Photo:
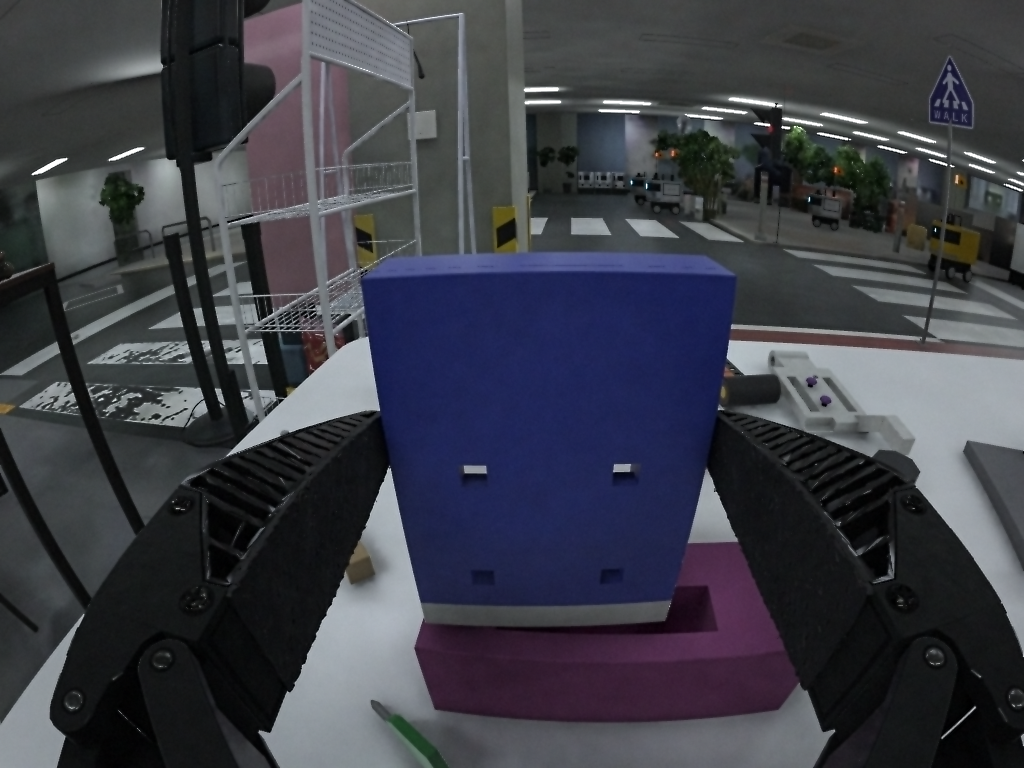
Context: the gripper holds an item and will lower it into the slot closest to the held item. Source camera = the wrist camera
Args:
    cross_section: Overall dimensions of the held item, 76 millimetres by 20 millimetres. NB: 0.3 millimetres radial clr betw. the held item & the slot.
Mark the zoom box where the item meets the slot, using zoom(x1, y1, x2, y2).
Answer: zoom(350, 140, 920, 710)
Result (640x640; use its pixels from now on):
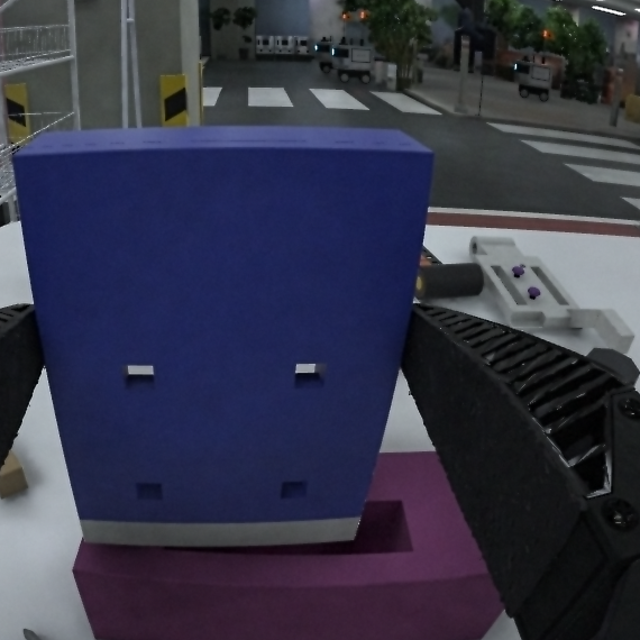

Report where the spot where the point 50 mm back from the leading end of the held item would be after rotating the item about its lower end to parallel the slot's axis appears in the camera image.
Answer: (221, 385)

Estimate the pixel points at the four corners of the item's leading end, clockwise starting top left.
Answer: (95, 491), (342, 489), (354, 540), (84, 542)

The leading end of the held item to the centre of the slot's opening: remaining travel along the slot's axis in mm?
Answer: 4 mm

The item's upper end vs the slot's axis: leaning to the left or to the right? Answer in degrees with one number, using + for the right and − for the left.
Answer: 0

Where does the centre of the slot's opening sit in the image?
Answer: (283, 527)

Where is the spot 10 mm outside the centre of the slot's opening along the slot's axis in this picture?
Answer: (286, 506)

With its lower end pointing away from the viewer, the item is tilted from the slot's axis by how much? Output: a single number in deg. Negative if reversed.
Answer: 0

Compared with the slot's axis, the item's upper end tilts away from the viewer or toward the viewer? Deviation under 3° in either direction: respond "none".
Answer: none

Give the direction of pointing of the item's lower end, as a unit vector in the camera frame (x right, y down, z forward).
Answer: [0.03, 0.90, 0.44]

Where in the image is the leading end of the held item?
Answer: (219, 519)

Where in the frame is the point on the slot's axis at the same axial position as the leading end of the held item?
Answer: (284, 518)

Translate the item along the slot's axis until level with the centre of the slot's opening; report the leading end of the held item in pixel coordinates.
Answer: (219, 528)

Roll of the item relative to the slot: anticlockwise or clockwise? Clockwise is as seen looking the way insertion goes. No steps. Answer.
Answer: anticlockwise

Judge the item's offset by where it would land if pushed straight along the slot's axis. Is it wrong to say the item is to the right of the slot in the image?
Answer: Yes

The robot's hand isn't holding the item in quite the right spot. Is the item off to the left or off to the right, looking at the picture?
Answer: It's off to the left.

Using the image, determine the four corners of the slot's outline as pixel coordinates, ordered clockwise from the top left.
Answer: (159, 496), (401, 500), (413, 551), (149, 548)
